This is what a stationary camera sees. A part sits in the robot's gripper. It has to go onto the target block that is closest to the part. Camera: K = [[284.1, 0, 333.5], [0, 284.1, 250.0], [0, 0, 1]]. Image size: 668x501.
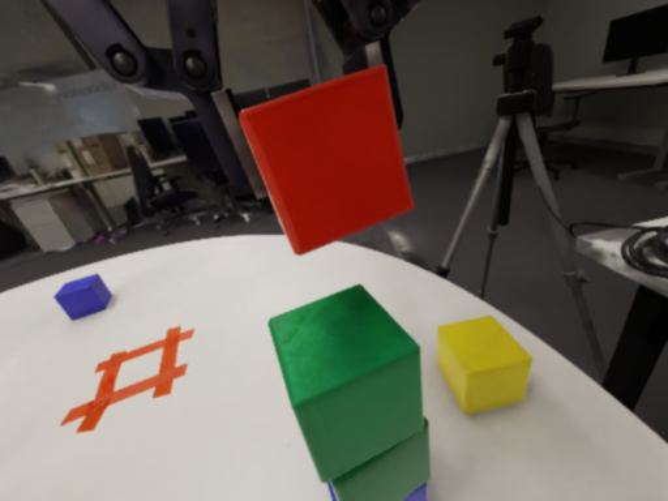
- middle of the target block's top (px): x=334, y=330
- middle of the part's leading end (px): x=339, y=219
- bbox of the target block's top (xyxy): [266, 282, 422, 408]
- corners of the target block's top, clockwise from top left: x=266, y=318, x=360, y=282, x=422, y=346, x=292, y=408
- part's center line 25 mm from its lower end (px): x=322, y=164
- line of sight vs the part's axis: 73.3 degrees
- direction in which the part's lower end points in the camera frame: [0.30, 0.88, 0.38]
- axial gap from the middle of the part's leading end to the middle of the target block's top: 35.5 mm
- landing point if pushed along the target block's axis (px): x=351, y=284
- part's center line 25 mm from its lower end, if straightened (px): x=329, y=163

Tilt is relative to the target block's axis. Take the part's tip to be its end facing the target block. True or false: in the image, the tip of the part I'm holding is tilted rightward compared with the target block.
True

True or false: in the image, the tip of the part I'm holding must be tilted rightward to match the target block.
False

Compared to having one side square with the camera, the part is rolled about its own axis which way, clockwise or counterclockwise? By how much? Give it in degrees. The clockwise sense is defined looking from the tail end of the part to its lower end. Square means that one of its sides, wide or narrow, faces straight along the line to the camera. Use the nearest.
12.6 degrees counterclockwise

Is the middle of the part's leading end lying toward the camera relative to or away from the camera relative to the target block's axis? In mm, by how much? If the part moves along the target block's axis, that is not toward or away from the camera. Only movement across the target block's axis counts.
30.0 mm away

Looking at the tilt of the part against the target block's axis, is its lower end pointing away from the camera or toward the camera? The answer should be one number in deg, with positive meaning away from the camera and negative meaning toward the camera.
-4.4

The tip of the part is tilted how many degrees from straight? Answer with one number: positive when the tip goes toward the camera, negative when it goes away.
+4.4°

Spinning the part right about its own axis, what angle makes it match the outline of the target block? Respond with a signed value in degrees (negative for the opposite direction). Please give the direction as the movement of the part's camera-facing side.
4.1
